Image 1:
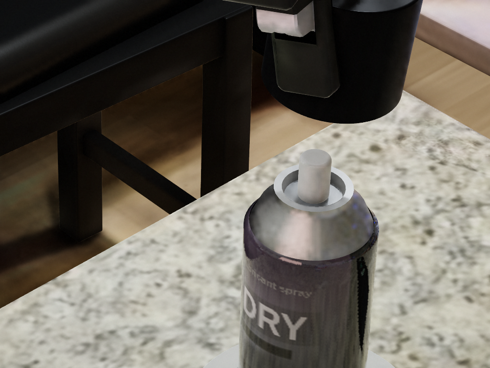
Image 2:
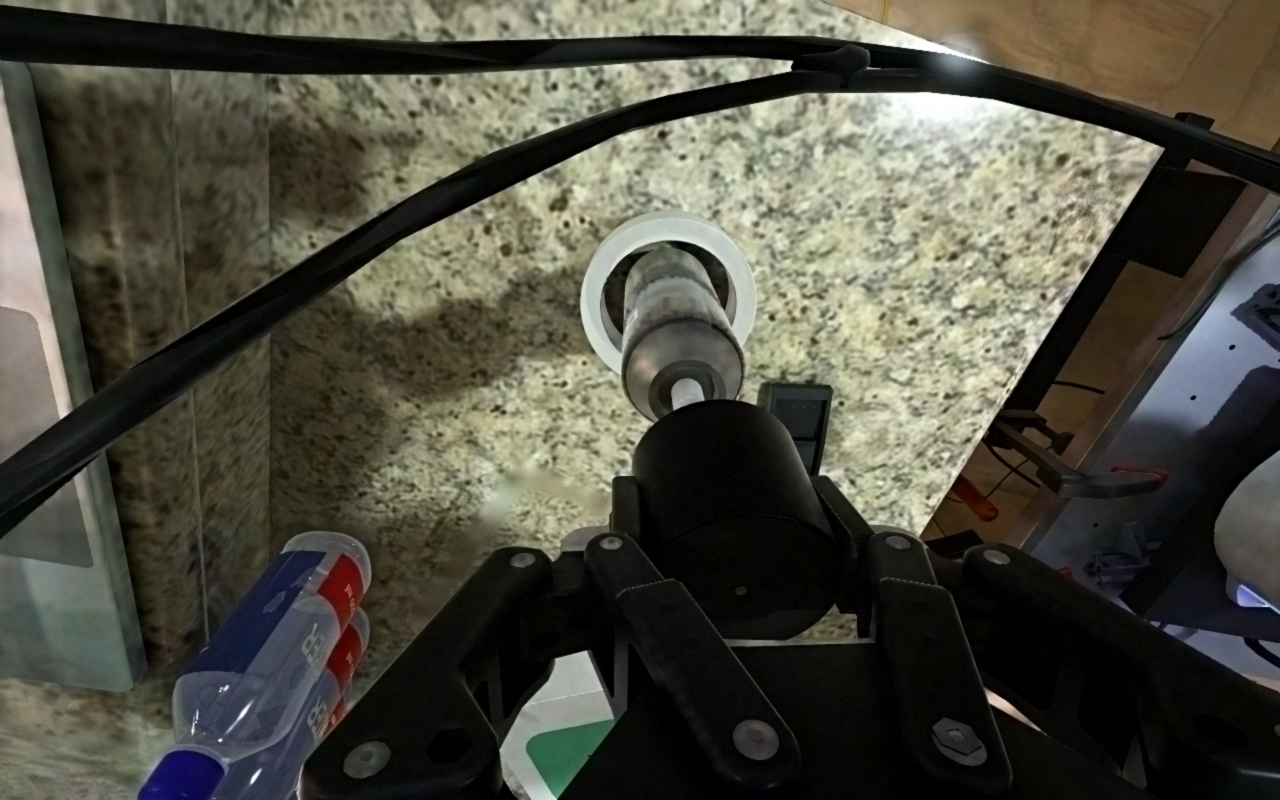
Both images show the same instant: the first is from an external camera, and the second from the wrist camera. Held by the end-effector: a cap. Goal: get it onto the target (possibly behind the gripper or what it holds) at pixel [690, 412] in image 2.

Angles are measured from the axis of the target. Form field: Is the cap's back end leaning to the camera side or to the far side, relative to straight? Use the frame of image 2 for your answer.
The back end leans 6° to the far side.
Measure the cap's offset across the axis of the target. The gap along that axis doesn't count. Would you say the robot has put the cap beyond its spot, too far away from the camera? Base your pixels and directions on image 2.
Yes
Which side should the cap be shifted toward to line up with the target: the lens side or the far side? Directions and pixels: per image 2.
the lens side
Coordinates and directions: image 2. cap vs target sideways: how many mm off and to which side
3.7 mm, right
